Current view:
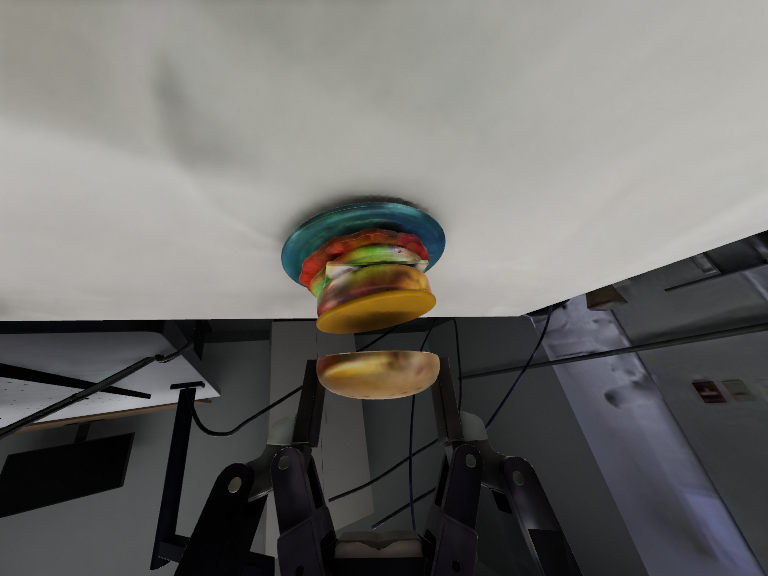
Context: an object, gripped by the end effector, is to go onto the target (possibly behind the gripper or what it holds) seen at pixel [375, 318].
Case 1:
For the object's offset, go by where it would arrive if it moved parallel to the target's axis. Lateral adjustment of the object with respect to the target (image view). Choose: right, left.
Right

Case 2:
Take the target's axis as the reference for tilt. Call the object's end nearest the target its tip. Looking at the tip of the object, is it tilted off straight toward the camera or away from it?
Toward

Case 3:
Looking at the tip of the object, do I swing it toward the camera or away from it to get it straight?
Away

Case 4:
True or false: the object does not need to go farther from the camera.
True

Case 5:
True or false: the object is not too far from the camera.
False

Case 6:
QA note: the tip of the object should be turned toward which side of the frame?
Left

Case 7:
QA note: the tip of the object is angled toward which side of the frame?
Right
